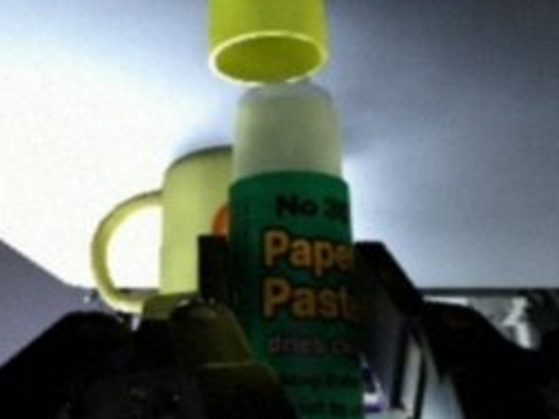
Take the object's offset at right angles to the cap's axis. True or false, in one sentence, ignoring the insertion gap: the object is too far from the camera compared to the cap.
True, it is too far from the camera.
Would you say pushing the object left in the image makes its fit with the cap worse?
No
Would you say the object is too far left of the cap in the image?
No
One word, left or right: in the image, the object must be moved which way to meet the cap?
left
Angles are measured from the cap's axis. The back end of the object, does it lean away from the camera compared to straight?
No
